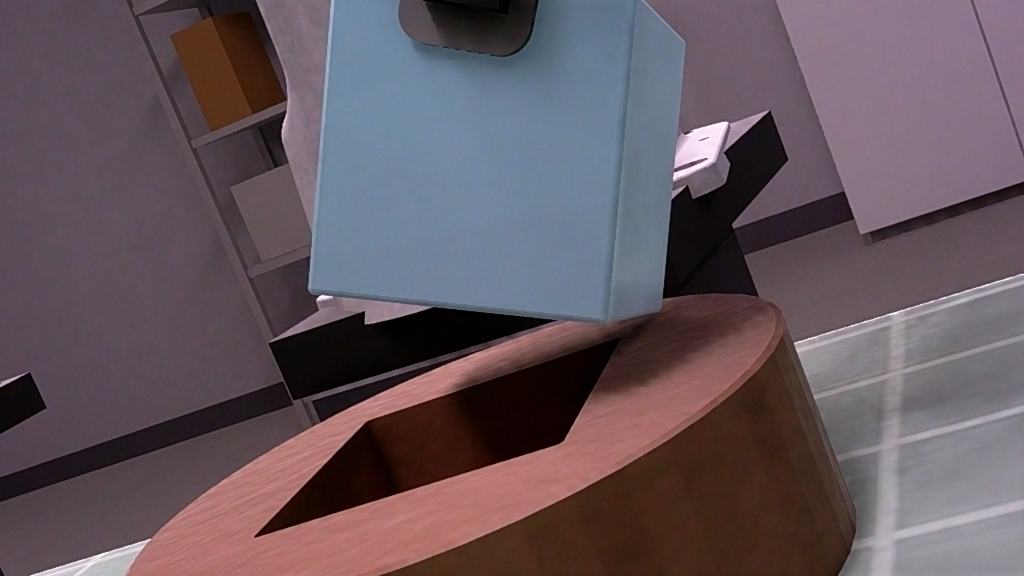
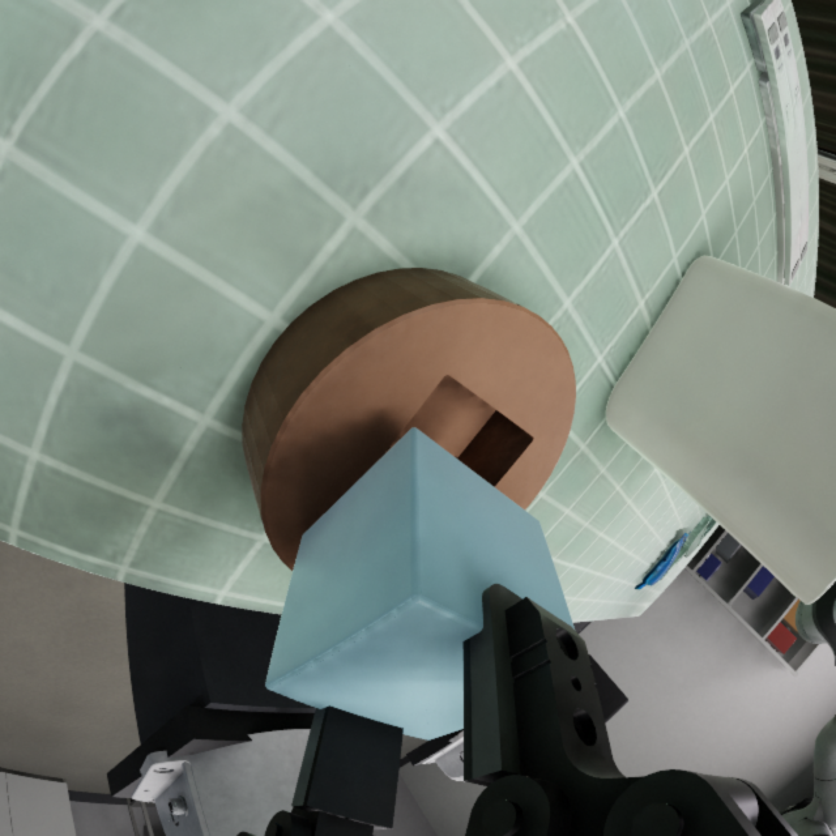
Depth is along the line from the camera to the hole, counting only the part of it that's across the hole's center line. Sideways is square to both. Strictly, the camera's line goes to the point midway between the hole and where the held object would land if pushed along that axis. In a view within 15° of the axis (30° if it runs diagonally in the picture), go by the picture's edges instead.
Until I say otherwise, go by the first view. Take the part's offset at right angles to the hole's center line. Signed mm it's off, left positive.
-15.9 mm
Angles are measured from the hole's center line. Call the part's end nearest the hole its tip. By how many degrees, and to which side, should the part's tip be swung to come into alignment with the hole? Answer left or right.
27 degrees, right
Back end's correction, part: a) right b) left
b
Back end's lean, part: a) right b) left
a
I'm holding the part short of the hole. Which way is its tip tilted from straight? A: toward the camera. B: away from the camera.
A
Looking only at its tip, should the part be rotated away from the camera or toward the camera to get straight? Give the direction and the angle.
Away from the camera, 4°
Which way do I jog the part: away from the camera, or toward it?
toward
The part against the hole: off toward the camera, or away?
away
